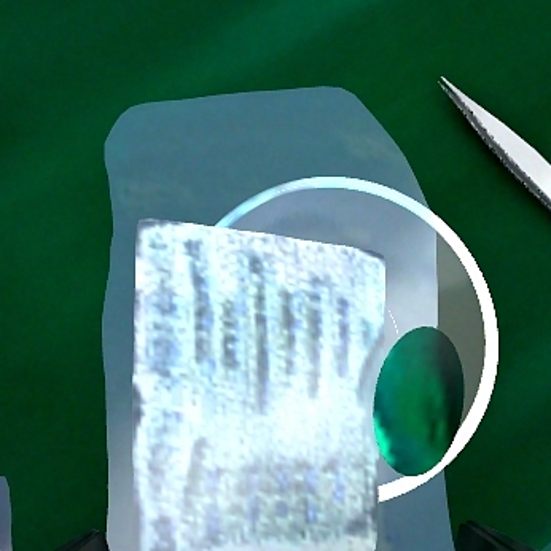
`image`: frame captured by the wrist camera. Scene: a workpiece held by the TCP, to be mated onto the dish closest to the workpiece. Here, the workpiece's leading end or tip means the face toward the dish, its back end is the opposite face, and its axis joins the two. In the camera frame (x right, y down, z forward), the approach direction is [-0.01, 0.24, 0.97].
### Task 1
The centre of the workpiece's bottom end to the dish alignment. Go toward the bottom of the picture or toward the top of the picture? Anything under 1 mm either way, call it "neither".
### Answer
up
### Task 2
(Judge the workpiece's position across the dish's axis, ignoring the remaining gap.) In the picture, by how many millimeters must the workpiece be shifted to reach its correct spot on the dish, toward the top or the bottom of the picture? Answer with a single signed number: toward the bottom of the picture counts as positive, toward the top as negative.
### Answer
-2.1 mm
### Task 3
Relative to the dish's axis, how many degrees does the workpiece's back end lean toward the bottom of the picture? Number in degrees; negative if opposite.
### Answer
0.8
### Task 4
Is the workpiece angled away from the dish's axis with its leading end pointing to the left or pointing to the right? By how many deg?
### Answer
left, 0.6°
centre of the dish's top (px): (334, 327)
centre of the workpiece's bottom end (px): (278, 336)
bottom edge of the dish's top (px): (339, 509)
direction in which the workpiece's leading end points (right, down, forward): [-0.02, 0.23, 0.97]
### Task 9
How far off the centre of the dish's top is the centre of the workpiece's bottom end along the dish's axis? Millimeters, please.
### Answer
Can't tell exactly from nearly end-on: roughly 0 to 6 mm. A look from the side would settle it.
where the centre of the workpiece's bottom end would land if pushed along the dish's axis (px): (278, 336)
